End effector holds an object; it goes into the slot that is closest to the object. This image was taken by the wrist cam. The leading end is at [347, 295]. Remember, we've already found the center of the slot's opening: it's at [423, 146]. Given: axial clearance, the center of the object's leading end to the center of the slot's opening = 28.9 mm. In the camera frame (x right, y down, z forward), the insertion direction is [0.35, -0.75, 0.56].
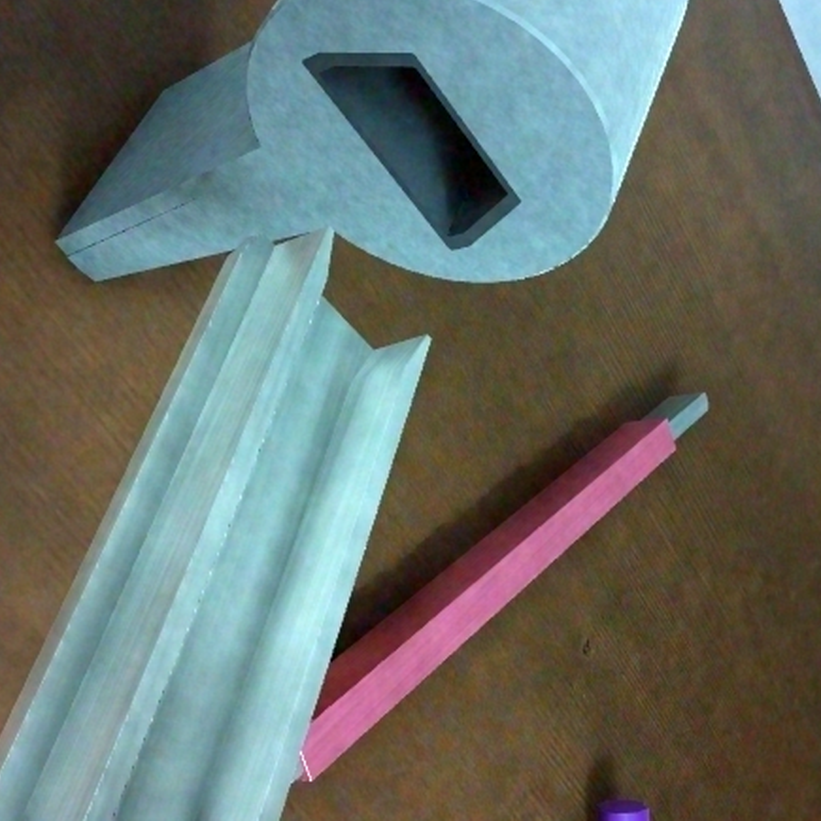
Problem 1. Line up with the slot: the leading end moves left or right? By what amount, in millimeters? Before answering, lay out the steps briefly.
Leading end at [347, 295], slot at [423, 146]
Gap along the axis ≈ 28.9 mm
Pushed straight in, it lands at [423, 147]
Its miss has a component of 1.1 px right
Scale that way ≈ 7.13 px/mm
Offset = 1.1 / 7.13 = 0.2 mm
=> 0.2 mm left

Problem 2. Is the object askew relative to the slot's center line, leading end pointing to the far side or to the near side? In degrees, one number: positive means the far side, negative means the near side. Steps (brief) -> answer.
If it were straight, the object would be seen about 54° from end-on
It's seen about 50° from end-on
Its back end leans 54 - 50 = 4° to the near side, so its leading end points to the far side
=> +4

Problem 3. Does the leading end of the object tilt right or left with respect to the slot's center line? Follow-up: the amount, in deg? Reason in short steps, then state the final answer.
Leading end at [347, 295]
50 mm back along its center line: [215, 640]
If it were straight, that would be at [171, 634]
The difference has a component of 41.6 px right
At about 9.54 px/mm, that's 41.6 / 9.54 = 4.4 mm
Its back end leans asin(4.4 / 50) = 5° that way, so its leading end points left
=> 5° left

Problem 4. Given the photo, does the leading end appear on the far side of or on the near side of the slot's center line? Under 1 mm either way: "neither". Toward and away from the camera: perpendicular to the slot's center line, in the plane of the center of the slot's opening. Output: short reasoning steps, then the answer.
Leading end at [347, 295], slot at [423, 146]
Gap along the axis ≈ 28.9 mm
Pushed straight in, it lands at [423, 147]
Its miss has a component of 1.2 px to the far side
Scale that way ≈ 4.96 px/mm
Offset = 1.2 / 4.96 = 0.2 mm
=> neither

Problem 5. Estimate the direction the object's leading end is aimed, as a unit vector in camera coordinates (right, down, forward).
[0.25, -0.75, 0.61]

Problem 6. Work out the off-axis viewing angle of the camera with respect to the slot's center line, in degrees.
46
